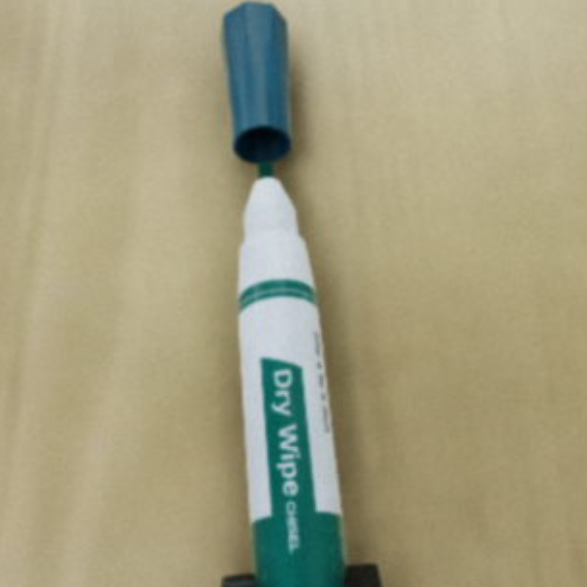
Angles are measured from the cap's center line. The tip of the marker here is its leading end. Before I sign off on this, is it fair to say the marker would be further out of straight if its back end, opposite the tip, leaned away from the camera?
No
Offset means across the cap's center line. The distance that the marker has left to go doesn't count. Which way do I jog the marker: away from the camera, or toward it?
away
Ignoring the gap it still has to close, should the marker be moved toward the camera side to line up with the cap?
No
